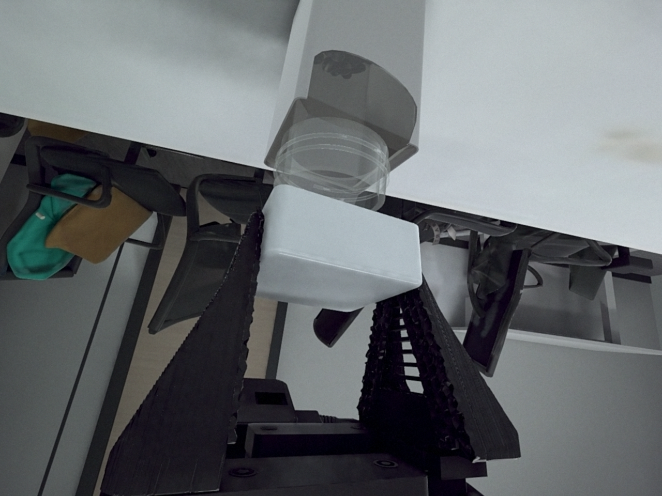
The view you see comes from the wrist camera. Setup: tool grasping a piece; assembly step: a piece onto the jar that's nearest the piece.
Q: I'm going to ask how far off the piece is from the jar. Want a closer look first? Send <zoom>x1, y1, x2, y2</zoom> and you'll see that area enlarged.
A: <zoom>160, 60, 410, 310</zoom>
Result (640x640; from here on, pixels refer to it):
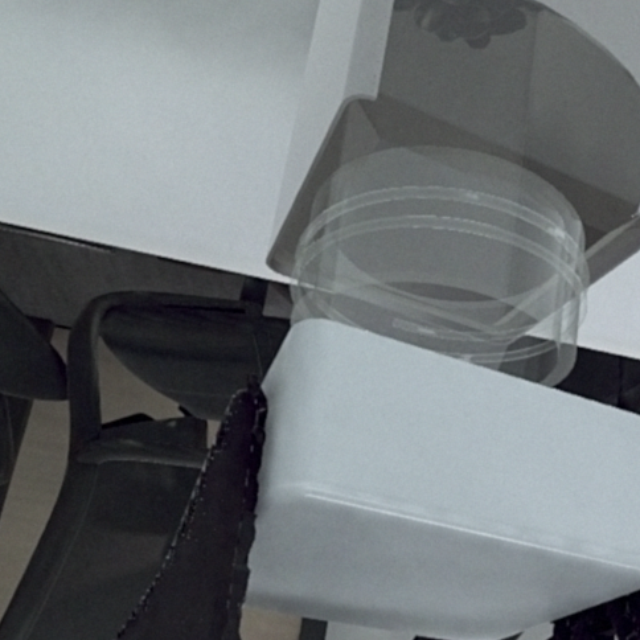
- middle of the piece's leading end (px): (419, 453)
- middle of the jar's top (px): (432, 348)
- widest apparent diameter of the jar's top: 284 px
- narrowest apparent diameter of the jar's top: 127 px
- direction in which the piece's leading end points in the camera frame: [0.05, -0.91, 0.41]
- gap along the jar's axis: 21.3 mm
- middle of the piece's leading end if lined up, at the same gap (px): (417, 458)
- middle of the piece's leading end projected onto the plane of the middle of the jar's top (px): (434, 341)

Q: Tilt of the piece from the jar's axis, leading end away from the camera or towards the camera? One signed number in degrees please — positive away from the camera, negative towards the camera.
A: 8

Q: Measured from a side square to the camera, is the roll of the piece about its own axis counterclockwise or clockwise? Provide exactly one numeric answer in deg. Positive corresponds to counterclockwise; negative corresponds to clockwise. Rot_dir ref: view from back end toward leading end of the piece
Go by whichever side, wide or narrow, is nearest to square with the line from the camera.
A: -22

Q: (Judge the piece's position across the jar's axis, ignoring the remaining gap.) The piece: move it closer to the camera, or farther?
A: Farther

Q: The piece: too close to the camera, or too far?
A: Too close

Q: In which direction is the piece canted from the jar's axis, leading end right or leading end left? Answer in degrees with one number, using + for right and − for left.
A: -3
